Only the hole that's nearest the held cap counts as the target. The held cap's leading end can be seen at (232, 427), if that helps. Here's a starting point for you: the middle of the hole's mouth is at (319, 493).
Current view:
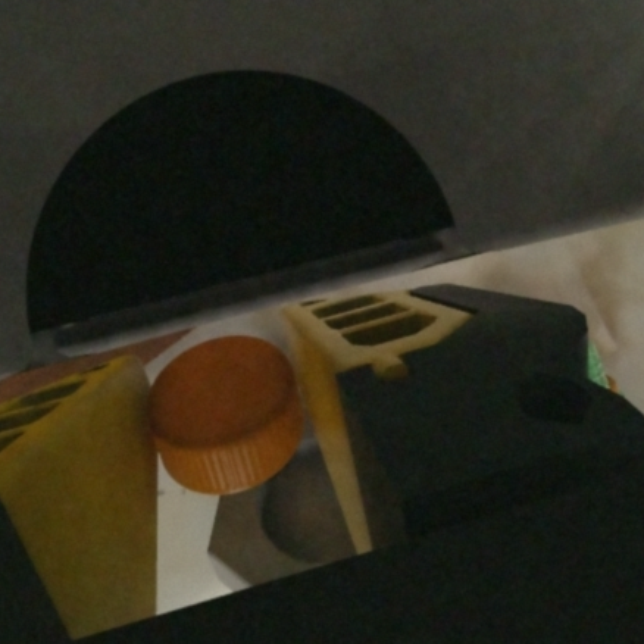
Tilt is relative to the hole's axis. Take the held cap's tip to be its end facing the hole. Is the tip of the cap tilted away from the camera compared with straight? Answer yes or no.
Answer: no
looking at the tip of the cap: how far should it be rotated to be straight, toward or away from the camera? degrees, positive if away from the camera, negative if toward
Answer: +4.2°
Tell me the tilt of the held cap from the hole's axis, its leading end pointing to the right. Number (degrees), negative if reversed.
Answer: 0.3
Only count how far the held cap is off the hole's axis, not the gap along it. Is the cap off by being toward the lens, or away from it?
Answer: Toward the lens, 1.1 mm.
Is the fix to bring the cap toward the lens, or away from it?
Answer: Away from the lens, 1.1 mm.
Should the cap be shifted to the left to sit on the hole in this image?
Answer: No
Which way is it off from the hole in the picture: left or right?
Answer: Left
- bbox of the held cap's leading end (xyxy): [160, 374, 305, 495]
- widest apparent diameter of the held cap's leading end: 151 px
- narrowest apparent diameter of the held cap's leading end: 113 px
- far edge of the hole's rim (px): (302, 439)
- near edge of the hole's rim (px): (340, 560)
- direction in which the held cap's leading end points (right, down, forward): [0.18, 0.87, 0.46]
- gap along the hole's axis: 33.4 mm
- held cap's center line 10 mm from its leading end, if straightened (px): (222, 395)
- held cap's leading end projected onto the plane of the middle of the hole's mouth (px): (261, 517)
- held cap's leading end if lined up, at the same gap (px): (301, 402)
